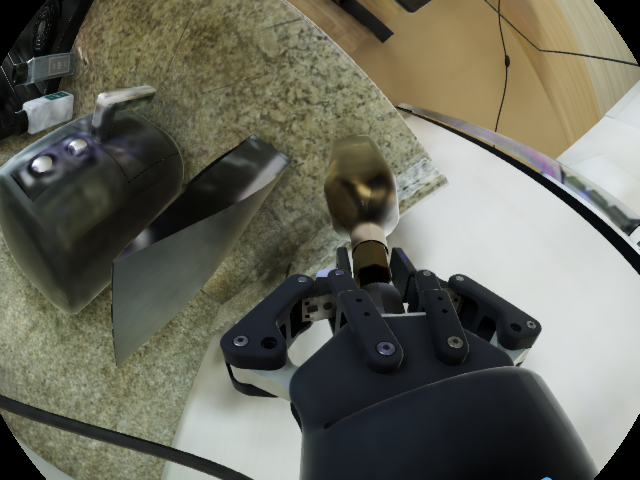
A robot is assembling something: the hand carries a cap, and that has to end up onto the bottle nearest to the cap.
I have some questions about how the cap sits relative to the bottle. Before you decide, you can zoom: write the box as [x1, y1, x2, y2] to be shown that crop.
[330, 240, 430, 340]
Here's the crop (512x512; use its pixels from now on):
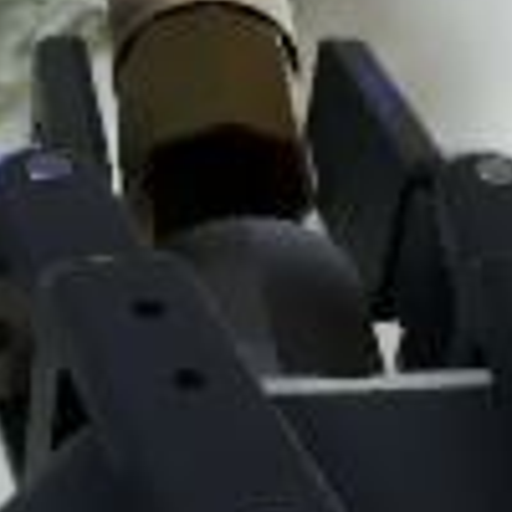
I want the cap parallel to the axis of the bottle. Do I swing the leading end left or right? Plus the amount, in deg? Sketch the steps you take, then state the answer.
Leading end at x=230, y=308
10 mm back along its center line: x=242, y=371
If it were straight, that would be at x=237, y=373
The difference has a component of 5.8 px right
At about 8.91 px/mm, that's 5.8 / 8.91 = 0.7 mm
Its tail end leans asin(0.7 / 10) = 4° that way, so its leading end points left
Answer: Right, 4 degrees
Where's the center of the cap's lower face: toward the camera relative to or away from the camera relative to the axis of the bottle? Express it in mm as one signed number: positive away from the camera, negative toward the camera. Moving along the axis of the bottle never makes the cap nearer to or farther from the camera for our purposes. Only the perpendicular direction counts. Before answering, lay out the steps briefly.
Leading end at x=230, y=308, bottle at x=221, y=200
Gap along the axis ≈ 17.0 mm
Pushed straight on, it lands at x=219, y=209
Its miss has a component of 9.5 px away from the camera
Scale that way ≈ 5.72 px/mm
Offset = 9.5 / 5.72 = 1.7 mm
Answer: +1.7
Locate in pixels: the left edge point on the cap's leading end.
x=101, y=328
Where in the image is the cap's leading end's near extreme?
x=220, y=213
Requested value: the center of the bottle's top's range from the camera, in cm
16.4 cm
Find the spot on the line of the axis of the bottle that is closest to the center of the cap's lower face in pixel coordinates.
x=231, y=298
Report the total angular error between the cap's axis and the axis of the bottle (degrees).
4 degrees
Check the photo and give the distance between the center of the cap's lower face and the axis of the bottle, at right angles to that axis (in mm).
1.7 mm
